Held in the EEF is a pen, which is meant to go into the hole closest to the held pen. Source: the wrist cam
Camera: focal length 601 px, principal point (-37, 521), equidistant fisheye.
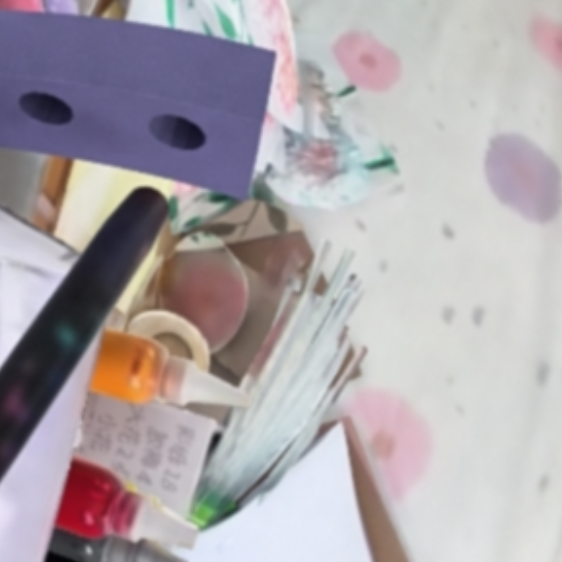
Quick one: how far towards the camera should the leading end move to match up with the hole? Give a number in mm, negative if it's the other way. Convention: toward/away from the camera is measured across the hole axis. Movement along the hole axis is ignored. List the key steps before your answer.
Leading end at (154, 197), hole at (176, 132)
Gap along the axis ≈ 21.7 mm
Pushed straight in, it lands at (175, 123)
Its miss has a component of 8.9 px towards the camera
Scale that way ≈ 2.29 px/mm
Offset = 8.9 / 2.29 = 3.9 mm
Answer: -3.9

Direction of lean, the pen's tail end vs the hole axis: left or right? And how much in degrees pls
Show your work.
Leading end at (154, 197)
50 mm back along its center line: (38, 367)
If it were straight, that would be at (87, 408)
The difference has a component of 56.5 px left
At about 5.19 px/mm, that's 56.5 / 5.19 = 10.9 mm
Its tail end leans asin(10.9 / 50) = 13° that way, so its leading end points right
Answer: 13° left

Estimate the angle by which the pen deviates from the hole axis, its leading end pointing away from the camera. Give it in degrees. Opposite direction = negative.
15
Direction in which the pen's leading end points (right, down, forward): [0.55, -0.83, 0.10]
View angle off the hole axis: 55°
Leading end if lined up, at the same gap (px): (155, 206)
